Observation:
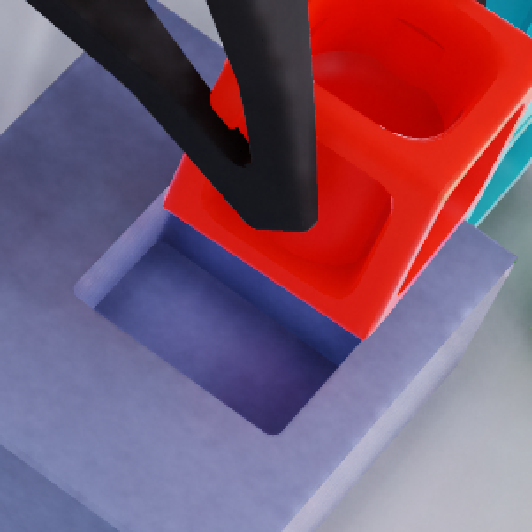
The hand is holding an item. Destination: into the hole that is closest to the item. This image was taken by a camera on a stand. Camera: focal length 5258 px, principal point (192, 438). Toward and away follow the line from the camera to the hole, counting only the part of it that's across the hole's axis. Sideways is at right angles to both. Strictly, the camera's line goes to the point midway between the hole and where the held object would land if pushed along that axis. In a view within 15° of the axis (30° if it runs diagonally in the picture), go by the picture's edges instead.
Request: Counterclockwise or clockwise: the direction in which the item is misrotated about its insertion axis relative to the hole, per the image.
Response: counterclockwise
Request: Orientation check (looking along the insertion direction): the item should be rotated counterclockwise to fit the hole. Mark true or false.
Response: False
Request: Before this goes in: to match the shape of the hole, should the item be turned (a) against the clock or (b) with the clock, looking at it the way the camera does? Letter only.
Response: b
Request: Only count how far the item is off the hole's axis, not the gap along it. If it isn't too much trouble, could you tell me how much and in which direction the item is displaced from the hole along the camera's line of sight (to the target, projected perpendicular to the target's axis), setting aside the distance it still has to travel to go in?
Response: 6.0 mm away from the camera
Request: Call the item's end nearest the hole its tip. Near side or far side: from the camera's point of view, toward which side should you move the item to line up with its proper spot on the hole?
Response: Near side
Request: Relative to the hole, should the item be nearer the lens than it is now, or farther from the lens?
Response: Nearer
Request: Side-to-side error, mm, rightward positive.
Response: 6.2 mm
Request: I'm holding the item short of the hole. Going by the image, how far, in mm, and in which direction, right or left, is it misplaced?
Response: 6.2 mm, right
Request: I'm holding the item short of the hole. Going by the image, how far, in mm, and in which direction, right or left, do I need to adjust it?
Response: 6.2 mm, left
